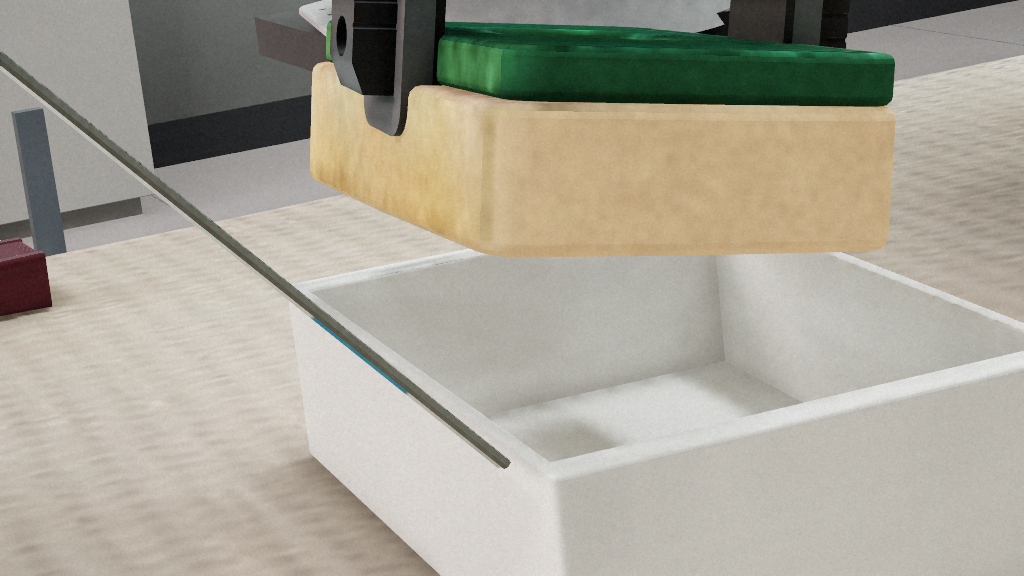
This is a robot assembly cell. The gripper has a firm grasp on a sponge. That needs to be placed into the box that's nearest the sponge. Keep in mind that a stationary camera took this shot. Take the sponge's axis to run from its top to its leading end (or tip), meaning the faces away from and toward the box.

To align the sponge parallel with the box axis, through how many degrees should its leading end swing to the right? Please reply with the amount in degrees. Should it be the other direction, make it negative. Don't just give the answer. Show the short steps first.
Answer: Leading end at (574, 212)
30 mm back along its center line: (582, 34)
If it were straight, that would be at (556, 36)
The difference has a component of 25.8 px to the right
At about 6.0 px/mm, that's 25.8 / 6.0 = 4.3 mm
Its top leans asin(4.3 / 30) = 8° that way, so its leading end points to the left
=> 8
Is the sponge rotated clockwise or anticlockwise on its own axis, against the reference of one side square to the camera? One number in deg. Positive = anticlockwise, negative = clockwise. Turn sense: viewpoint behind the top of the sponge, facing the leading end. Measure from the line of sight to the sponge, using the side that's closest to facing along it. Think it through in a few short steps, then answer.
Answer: Across its leading end, its midline runs from (374, 212) to (762, 211)
Square to the camera, that would run from (367, 203) to (783, 220)
So it's rolled about 21° anticlockwise
=> 21
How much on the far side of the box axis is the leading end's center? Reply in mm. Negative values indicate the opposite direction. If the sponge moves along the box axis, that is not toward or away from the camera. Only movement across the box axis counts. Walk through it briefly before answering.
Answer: Leading end at (574, 212), box at (641, 311)
Gap along the axis ≈ 19.8 mm
Pushed straight in, it lands at (586, 323)
Its miss has a component of 7.0 px nearer to the camera
Scale that way ≈ 1.58 px/mm
Offset = 7.0 / 1.58 = 4.4 mm
=> -4.4
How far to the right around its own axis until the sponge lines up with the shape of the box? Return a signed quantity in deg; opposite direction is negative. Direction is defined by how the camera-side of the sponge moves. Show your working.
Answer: Across its leading end, its midline runs from (374, 212) to (762, 211)
Matched to the box, that would run from (375, 212) to (761, 211)
So it's rolled about 1° to the left
=> 1
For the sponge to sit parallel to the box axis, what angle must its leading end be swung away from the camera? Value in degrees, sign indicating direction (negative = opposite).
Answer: 7
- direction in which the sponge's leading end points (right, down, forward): [-0.04, 0.99, 0.14]
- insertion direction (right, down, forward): [0.11, 0.96, 0.26]
